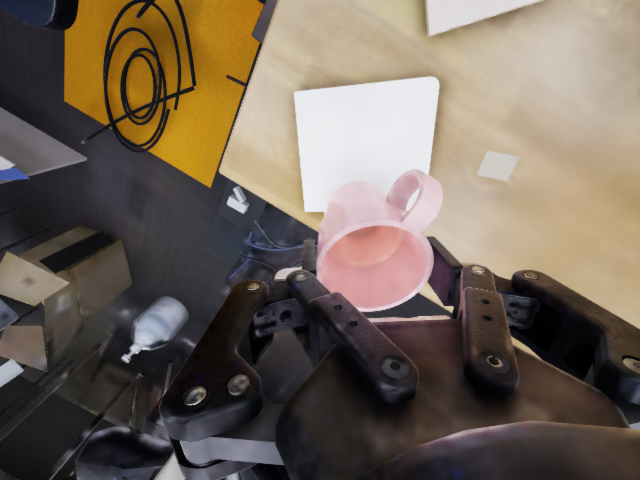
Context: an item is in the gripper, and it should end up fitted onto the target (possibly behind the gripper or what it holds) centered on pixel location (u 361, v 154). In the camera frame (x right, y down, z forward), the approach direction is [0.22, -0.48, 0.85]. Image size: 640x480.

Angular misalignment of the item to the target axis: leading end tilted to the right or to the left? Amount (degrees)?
15 deg left

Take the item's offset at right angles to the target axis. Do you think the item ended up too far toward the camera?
No

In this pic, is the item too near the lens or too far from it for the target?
Too far

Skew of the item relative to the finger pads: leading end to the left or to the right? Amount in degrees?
0 deg
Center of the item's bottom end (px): [357, 211]
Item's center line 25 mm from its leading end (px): [362, 230]
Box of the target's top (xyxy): [290, 75, 440, 213]
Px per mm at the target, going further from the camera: 1.4
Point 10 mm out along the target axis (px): [360, 157]
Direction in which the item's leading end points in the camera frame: [-0.03, -0.56, 0.83]

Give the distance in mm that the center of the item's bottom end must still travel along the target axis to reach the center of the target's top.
Unclear from nearly end-on: probably 7 to 30 mm. A look from the side would settle it.
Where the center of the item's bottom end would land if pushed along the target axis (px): [360, 197]
